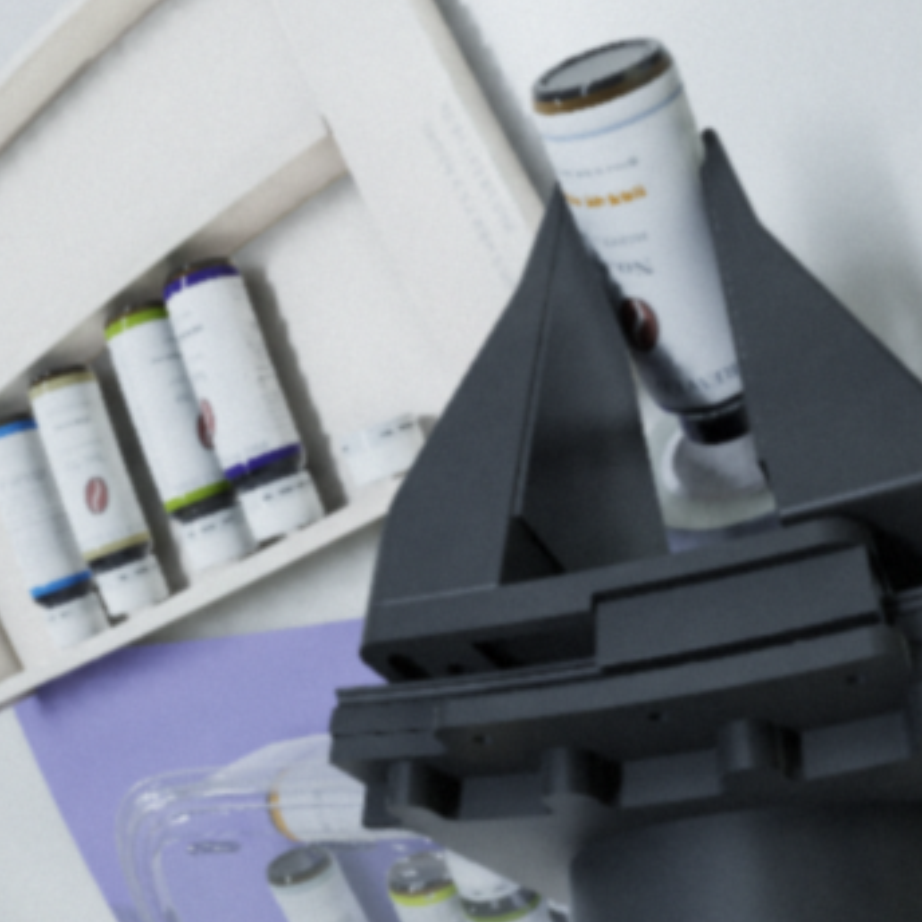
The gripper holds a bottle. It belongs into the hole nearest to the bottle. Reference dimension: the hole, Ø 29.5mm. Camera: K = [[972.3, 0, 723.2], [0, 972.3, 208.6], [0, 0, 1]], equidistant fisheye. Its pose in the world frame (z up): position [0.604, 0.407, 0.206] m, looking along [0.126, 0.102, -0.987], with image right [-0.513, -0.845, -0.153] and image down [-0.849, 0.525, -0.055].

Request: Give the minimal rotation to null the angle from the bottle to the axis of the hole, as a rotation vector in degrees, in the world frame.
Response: [-3, 2, 6]
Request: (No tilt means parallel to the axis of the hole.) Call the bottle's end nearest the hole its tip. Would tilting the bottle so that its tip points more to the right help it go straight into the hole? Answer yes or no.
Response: yes
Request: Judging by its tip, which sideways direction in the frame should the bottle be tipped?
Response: Right
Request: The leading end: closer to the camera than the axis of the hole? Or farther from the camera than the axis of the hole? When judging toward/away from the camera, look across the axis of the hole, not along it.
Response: Closer
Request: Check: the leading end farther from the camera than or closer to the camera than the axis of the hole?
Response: Closer
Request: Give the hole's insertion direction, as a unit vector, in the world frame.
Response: [-0.87, 0.14, -0.48]
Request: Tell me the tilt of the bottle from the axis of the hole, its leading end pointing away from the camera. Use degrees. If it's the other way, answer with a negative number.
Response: 3
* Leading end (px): (724, 413)
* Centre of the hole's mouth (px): (740, 438)
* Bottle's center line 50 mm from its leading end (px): (636, 176)
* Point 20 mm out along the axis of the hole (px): (698, 360)
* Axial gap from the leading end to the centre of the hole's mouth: 10 mm
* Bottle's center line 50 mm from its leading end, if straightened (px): (604, 184)
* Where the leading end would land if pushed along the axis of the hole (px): (745, 451)
